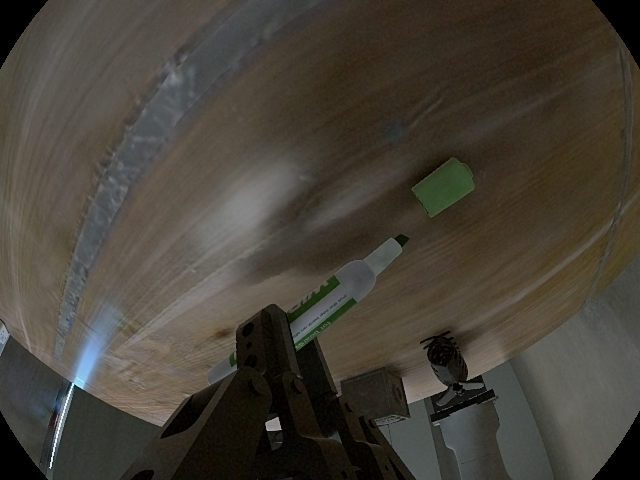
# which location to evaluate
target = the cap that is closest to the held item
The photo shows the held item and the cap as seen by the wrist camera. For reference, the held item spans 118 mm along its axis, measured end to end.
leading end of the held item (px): (408,235)
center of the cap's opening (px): (421,203)
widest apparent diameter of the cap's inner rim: 30 px
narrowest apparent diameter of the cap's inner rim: 1 px
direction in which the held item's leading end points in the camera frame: [0.77, -0.64, 0.00]
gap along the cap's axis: 13 mm
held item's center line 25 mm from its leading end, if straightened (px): (363,265)
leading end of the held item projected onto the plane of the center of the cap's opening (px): (432,219)
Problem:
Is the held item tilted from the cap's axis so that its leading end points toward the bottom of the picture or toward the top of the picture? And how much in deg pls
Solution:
up, 7°
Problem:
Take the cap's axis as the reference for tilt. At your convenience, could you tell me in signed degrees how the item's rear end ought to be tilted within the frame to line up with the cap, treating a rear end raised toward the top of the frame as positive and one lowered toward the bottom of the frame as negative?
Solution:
+7°
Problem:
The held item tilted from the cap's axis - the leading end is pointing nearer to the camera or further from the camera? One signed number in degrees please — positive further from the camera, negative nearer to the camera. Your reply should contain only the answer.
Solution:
20
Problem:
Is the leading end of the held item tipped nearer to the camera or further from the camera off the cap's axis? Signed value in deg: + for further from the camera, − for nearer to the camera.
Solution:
20
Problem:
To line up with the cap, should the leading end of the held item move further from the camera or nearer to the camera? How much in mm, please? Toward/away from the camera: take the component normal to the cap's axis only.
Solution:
Can't tell exactly from this view: probably between 13 mm nearer and 17 mm further. A closer look or another angle would help.
